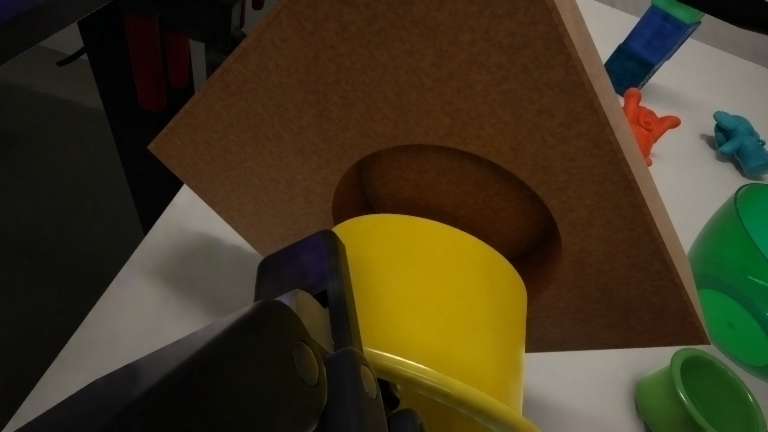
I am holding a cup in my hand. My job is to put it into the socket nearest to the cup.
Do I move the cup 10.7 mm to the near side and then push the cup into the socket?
No. Swing the cup's rear end 4° left and 7° to the near side, pivoting on its leading end. Then make that move, and slide it straight in.
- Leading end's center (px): (419, 277)
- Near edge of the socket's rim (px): (470, 152)
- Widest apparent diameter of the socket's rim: 237 px
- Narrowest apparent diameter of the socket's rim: 160 px
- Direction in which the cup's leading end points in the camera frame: [0.30, -0.74, 0.60]
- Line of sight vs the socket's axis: 48°
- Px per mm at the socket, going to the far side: 2.0
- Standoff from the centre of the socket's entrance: 7.4 mm
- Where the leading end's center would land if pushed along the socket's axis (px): (425, 261)
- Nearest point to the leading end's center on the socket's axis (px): (430, 260)
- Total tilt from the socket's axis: 8°
